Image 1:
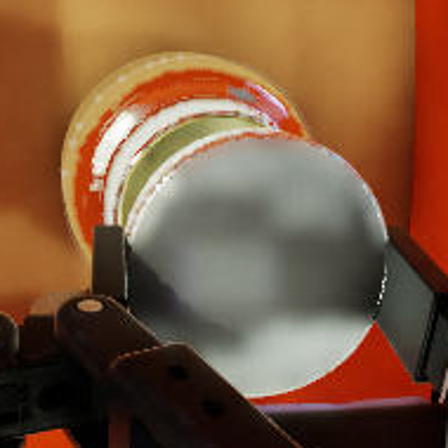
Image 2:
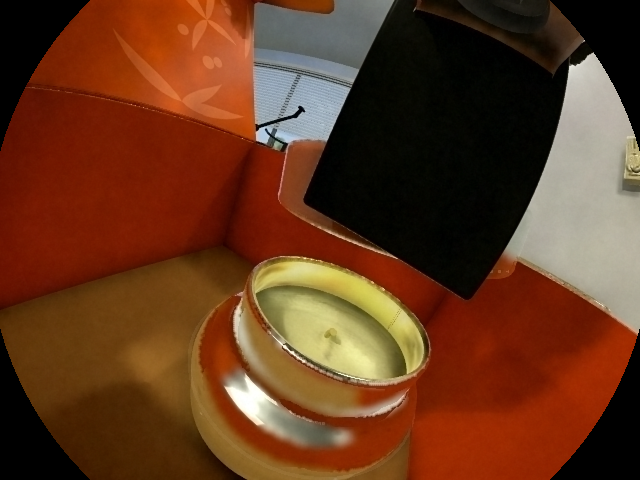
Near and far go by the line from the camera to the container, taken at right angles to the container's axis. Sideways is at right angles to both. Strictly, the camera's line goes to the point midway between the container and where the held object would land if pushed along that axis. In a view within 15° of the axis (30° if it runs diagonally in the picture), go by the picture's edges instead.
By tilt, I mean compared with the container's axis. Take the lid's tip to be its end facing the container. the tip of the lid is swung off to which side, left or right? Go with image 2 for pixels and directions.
right
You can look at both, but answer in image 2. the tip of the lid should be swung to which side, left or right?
left
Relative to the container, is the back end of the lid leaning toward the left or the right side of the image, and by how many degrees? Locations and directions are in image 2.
Toward the left side, 8 degrees
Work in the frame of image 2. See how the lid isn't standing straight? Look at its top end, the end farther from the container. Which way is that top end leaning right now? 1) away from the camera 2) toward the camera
2
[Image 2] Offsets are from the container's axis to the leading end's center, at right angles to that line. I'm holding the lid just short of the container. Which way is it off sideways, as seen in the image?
Right.
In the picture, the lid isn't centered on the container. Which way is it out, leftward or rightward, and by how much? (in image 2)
Rightward, 2.5 mm
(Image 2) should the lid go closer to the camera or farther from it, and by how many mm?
closer to the camera, 1.1 mm
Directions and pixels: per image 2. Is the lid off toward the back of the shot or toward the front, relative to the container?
Toward the back
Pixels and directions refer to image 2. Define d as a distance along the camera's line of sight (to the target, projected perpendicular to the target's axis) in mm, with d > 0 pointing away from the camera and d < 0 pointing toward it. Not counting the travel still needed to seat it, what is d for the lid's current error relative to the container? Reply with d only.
1.1
